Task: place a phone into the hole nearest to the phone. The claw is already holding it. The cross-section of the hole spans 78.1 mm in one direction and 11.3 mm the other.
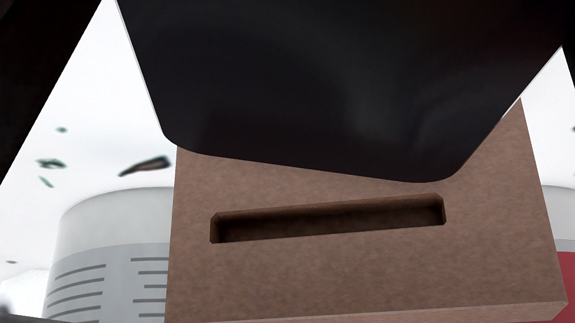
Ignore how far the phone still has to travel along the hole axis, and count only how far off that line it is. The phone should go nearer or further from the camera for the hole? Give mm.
Nearer, 3.7 mm.
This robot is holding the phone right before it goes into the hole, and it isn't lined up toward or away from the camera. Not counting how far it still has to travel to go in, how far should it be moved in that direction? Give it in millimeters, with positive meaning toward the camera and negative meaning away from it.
+3.7 mm
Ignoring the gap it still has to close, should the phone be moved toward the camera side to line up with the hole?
Yes
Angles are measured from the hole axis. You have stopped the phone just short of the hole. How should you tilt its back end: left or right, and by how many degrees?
Left, 12°
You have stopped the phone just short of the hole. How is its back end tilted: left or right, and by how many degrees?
Right, 12°
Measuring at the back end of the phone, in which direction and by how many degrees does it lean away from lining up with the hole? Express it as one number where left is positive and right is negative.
-12°
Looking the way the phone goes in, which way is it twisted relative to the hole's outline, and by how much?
Clockwise, 9°
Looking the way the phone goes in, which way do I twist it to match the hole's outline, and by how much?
Counterclockwise, 9°
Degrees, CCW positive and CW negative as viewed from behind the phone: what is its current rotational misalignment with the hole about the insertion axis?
-9°
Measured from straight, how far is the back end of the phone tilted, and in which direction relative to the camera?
8°, toward the camera
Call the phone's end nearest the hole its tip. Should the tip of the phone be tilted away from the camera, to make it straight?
No
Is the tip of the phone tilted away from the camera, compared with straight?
Yes
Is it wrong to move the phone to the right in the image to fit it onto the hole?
Yes
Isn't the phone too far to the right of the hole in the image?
Yes
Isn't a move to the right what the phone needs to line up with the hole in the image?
No
